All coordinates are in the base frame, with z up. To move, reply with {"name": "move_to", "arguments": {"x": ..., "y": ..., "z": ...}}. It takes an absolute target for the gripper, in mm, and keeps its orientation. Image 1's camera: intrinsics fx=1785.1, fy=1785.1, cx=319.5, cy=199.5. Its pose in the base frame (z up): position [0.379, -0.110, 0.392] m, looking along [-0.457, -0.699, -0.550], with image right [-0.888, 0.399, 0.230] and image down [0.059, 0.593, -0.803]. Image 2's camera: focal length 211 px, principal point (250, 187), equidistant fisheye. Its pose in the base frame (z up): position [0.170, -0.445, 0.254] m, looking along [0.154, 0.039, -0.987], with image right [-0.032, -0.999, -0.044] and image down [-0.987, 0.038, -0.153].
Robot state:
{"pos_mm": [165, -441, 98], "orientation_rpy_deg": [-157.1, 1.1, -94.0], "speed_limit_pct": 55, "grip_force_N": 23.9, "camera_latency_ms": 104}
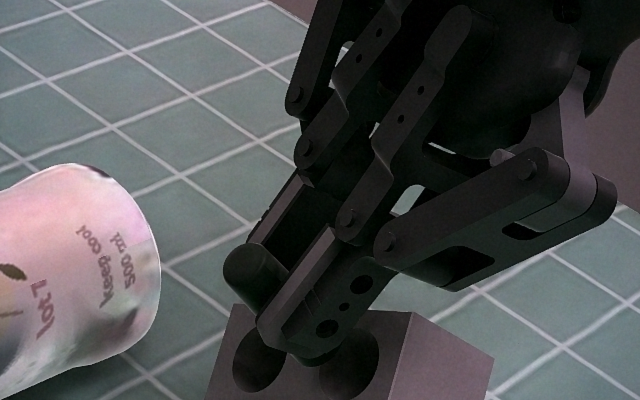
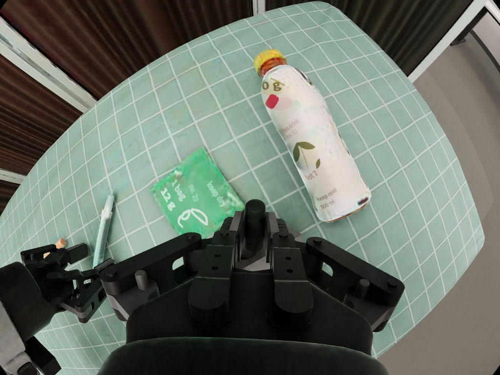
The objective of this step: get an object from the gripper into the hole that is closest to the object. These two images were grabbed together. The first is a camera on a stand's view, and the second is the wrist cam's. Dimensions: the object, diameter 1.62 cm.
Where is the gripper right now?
[165, -441, 98]
